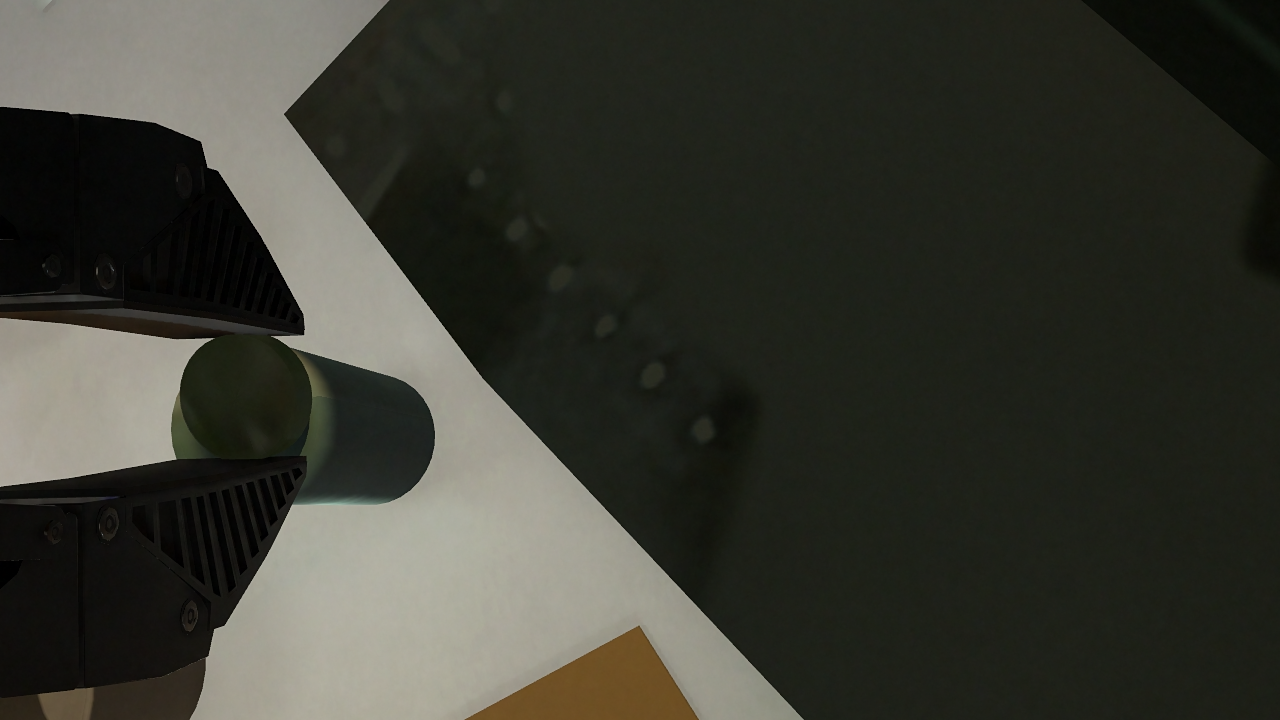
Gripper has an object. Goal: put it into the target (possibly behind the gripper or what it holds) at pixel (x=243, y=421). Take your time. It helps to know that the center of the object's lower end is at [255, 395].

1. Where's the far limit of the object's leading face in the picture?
[199, 386]
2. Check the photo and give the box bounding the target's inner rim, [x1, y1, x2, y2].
[179, 350, 310, 493]
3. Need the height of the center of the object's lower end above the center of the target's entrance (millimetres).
19.6
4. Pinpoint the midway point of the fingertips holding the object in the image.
[239, 397]
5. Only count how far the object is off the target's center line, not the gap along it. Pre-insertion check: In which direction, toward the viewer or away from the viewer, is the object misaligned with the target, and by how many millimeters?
Toward the viewer, 14.5 mm
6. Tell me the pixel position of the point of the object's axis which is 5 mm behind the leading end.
[241, 398]
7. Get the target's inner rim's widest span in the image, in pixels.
146
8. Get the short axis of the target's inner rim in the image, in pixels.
127
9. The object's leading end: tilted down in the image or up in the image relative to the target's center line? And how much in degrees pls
13.2° up
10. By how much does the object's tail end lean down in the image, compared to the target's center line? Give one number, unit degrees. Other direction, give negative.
+13.2
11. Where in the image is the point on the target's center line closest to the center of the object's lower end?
[188, 413]
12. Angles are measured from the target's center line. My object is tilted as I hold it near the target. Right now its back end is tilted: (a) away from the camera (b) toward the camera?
b
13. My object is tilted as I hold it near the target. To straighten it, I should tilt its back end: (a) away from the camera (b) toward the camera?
a
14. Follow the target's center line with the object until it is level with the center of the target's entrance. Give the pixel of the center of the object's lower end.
[305, 404]
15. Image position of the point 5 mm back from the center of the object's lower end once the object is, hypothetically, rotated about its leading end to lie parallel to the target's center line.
[241, 392]
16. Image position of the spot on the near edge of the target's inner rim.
[308, 431]
